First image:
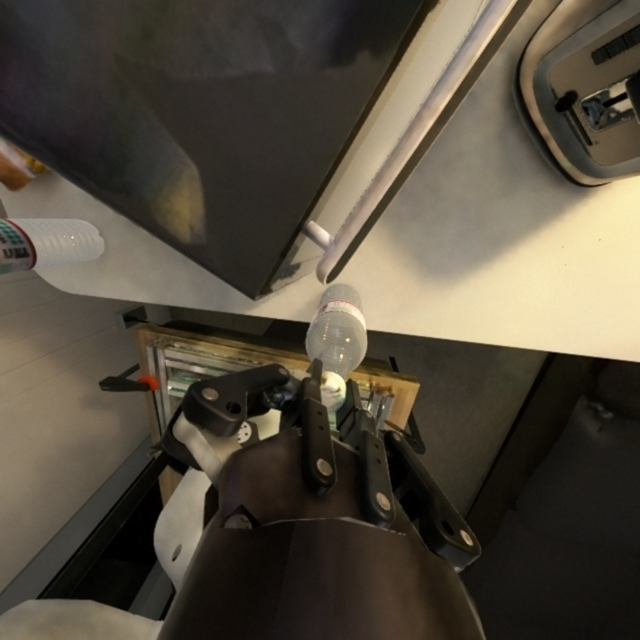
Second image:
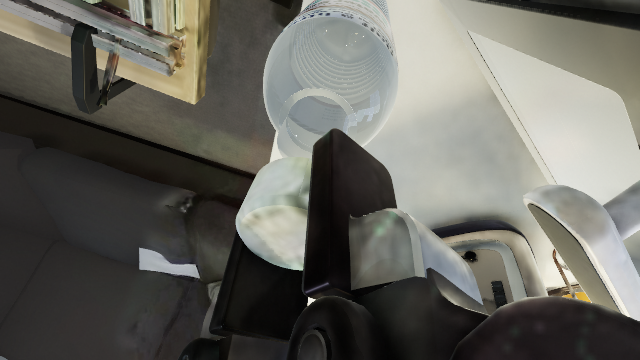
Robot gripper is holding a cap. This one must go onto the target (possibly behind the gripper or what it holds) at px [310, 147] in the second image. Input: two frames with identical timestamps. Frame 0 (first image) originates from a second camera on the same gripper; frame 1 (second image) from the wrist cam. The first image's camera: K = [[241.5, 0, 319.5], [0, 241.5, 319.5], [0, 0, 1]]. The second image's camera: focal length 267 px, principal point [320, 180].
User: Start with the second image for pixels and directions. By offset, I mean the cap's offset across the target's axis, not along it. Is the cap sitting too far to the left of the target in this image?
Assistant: No

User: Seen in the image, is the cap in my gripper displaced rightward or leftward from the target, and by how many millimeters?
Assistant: Rightward, 2.2 mm

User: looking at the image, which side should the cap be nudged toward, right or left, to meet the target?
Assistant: left

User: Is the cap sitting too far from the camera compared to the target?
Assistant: No

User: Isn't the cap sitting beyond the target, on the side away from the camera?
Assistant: No

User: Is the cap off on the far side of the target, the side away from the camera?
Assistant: No
